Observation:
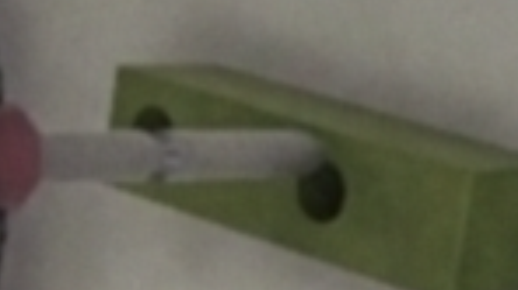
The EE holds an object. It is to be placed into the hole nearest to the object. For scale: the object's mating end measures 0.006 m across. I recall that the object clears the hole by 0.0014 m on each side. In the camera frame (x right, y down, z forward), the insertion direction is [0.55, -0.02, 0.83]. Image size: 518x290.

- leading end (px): [318, 153]
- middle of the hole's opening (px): [321, 191]
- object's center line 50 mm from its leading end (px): [38, 157]
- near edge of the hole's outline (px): [346, 189]
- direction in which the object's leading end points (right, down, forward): [0.49, 0.01, 0.87]
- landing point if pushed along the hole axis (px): [320, 153]
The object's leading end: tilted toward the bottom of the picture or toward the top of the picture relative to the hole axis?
down
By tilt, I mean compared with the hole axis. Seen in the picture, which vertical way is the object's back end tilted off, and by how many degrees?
Up, 2°
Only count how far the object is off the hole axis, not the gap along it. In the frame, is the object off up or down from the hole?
up
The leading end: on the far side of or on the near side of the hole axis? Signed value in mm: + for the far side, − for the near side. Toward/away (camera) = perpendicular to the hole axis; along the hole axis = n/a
-0.4
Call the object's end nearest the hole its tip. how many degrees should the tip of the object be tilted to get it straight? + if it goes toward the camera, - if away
+4°
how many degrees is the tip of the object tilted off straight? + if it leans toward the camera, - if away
-4°
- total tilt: 4°
